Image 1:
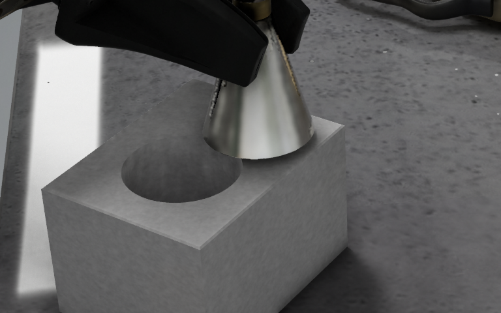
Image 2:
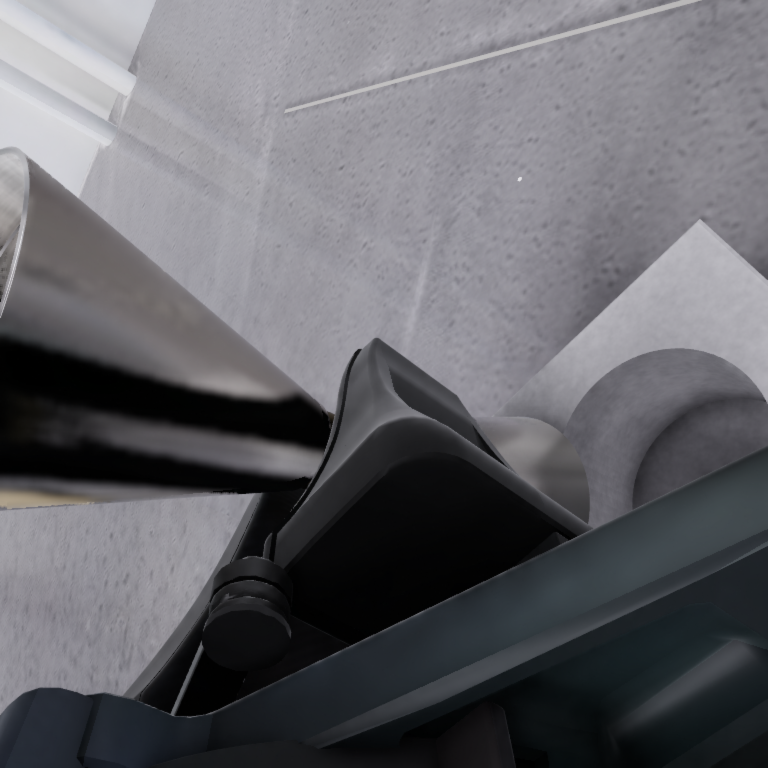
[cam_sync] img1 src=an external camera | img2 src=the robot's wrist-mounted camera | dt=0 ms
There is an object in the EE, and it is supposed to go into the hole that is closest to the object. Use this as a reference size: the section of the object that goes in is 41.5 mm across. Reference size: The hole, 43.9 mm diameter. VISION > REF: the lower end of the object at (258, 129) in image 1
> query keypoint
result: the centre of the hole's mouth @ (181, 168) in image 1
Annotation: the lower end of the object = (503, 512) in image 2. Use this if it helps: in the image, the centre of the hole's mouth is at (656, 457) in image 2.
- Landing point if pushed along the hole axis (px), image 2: (510, 514)
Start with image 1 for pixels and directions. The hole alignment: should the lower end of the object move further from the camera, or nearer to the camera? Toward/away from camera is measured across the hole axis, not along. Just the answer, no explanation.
Nearer
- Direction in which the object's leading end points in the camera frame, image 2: [0.70, 0.30, 0.65]
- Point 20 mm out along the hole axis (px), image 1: (177, 121)
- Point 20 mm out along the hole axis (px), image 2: (601, 427)
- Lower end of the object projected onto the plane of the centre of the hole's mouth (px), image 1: (258, 135)
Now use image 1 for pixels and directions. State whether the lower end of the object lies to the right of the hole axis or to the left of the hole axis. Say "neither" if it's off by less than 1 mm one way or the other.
Right
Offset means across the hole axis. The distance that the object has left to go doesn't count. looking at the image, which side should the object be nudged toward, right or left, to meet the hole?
left
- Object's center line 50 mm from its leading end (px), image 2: (326, 453)
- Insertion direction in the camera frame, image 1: [0.05, 0.84, 0.54]
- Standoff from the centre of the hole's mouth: 3 mm
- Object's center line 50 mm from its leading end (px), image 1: (251, 8)
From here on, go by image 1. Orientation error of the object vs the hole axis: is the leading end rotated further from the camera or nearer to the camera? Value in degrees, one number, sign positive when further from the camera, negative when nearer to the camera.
-1
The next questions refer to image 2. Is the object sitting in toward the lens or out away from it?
out
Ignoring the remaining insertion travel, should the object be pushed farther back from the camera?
No.
